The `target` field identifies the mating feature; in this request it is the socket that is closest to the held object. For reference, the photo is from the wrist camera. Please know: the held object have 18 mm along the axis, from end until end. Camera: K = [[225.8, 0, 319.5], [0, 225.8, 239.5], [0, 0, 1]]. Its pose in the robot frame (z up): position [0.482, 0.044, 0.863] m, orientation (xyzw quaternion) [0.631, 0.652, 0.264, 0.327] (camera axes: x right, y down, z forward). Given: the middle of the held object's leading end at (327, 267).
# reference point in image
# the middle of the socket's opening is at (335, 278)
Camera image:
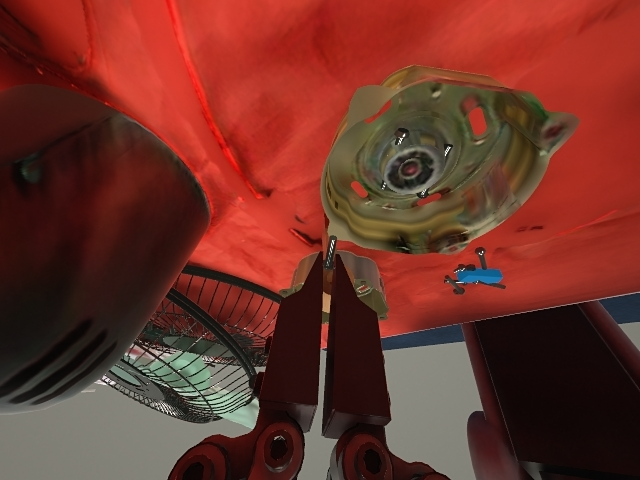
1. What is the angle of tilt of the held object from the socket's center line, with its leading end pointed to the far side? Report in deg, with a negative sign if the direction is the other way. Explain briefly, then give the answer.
Leading end at (327, 267)
10 mm back along its center line: (330, 251)
If it were straight, that would be at (329, 254)
The difference has a component of 3.4 px to the far side
At about 1.85 px/mm, that's 3.4 / 1.85 = 1.8 mm
Its rear end leans asin(1.8 / 10) = 10° that way, so its leading end points to the near side
=> -10
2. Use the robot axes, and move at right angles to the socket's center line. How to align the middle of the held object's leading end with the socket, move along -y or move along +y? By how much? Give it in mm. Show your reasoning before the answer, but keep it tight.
Move right ≈ 4.5 mm, along [0.08, 0.99, 0.11]
Move to the far side ≈ 0.9 mm, along [0.01, 0.11, -0.99]
y: 4.5 × 0.99 + 0.9 × 0.11 = 4.6 mm
=> 4.6 mm +y
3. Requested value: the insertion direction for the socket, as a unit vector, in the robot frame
[1.00, -0.08, 0.00]
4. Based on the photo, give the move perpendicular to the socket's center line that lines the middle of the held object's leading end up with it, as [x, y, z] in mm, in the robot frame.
[0.4, 4.6, -0.4]
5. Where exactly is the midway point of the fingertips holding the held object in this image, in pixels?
(329, 255)
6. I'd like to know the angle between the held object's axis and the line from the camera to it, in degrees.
44
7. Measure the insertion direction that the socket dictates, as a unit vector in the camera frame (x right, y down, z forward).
[-0.07, 0.64, 0.76]
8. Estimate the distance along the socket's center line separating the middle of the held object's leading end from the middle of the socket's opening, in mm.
9.3
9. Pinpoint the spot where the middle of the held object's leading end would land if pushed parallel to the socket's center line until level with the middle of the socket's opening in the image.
(325, 277)
